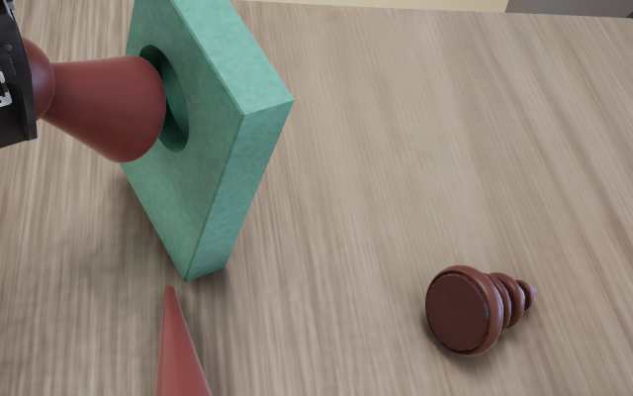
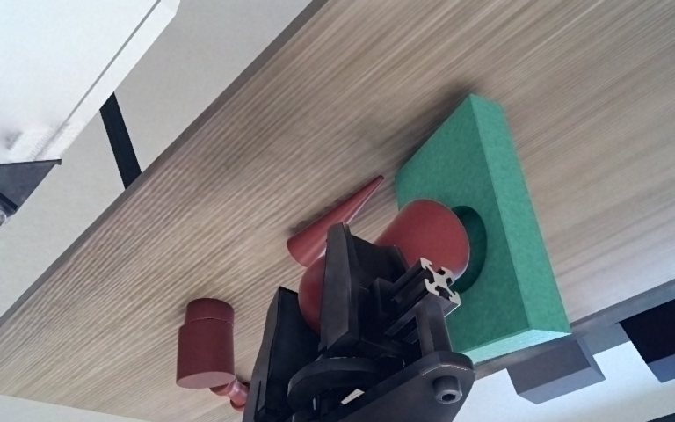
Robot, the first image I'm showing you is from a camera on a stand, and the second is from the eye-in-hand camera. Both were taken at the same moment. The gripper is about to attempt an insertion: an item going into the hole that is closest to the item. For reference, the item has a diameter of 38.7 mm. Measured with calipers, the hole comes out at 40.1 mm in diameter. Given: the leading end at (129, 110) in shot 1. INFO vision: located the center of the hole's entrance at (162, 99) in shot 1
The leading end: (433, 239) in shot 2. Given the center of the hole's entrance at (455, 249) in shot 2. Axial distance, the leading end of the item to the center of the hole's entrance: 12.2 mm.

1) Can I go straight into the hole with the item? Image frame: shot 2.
No. Swing the item's tail end 26 degrees toward the top of the picture and 20 degrees further from the camera, pivoting on its leading end. Move the item 2.5 mm toward the bottom of the picture. Then guide it straight in.
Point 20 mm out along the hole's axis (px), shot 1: (111, 113)
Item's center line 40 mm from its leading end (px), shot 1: (39, 93)
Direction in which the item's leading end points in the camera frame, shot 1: [0.57, 0.06, 0.82]
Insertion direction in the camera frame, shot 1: [0.82, -0.30, 0.49]
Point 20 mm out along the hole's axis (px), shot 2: (417, 242)
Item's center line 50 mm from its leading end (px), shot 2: (350, 283)
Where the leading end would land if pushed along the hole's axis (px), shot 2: (455, 243)
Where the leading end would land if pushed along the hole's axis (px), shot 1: (160, 101)
